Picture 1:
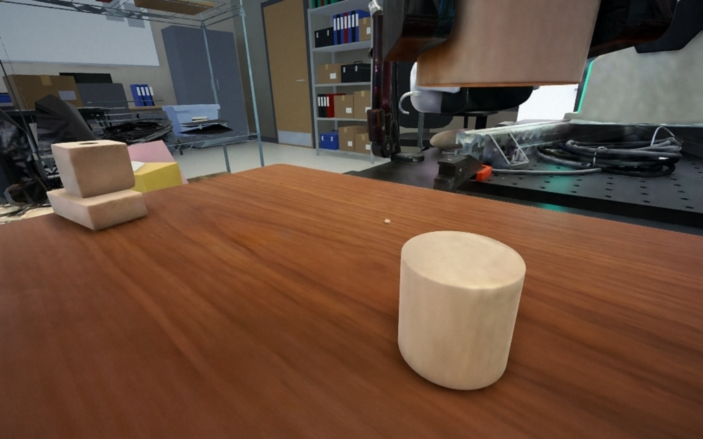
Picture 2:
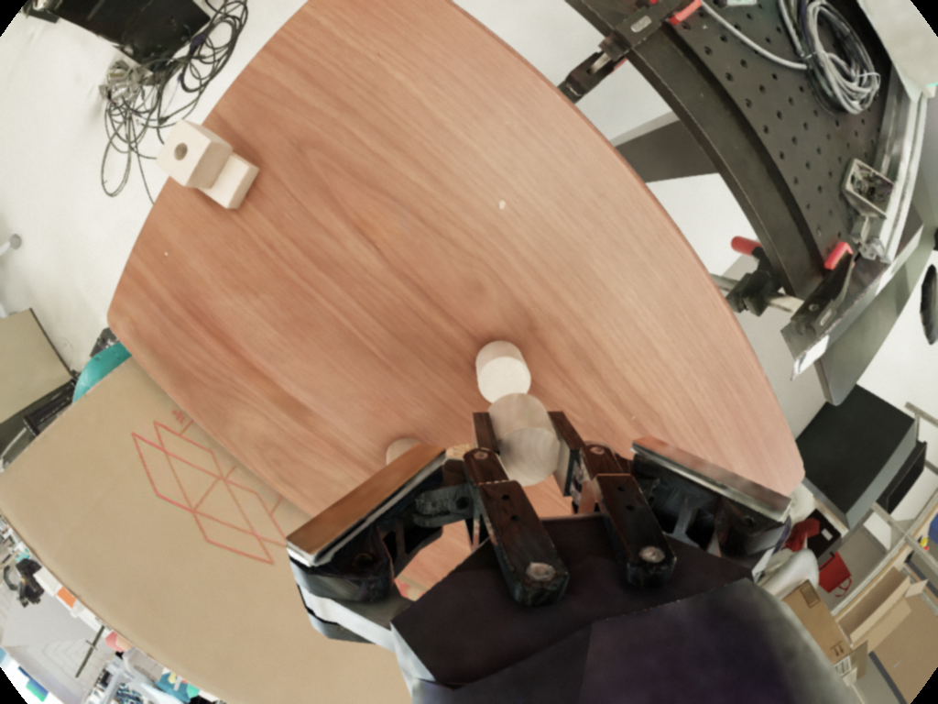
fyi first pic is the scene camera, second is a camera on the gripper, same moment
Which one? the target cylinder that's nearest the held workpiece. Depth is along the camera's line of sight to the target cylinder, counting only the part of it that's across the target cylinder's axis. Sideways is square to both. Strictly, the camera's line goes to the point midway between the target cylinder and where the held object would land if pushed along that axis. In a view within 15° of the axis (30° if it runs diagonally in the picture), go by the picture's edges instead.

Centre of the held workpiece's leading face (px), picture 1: (491, 85)
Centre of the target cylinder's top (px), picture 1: (460, 253)
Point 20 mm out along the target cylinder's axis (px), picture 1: (469, 174)
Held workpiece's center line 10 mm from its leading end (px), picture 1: (500, 25)
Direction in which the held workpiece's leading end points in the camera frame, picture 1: [0.01, 0.93, 0.37]
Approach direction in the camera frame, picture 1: [0.03, 0.93, 0.37]
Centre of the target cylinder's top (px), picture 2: (504, 381)
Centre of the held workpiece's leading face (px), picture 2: (515, 420)
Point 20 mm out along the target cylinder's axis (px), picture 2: (509, 397)
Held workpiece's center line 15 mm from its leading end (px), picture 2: (521, 437)
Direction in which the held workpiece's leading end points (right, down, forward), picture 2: [-0.05, -0.32, 0.94]
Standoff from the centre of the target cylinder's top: 38.2 mm
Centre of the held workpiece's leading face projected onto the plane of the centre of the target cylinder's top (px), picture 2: (506, 386)
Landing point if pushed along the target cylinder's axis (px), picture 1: (468, 259)

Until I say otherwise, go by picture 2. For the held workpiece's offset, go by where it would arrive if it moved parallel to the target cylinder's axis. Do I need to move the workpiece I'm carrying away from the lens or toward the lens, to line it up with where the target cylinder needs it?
I need to move it toward the lens.

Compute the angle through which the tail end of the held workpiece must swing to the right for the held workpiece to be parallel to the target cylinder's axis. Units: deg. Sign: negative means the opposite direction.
-1

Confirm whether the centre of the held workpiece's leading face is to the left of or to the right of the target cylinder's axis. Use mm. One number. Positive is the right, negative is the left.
0.1

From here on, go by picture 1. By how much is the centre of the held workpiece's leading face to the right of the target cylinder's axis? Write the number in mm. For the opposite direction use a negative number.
2.1

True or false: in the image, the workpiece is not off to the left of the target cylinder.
True
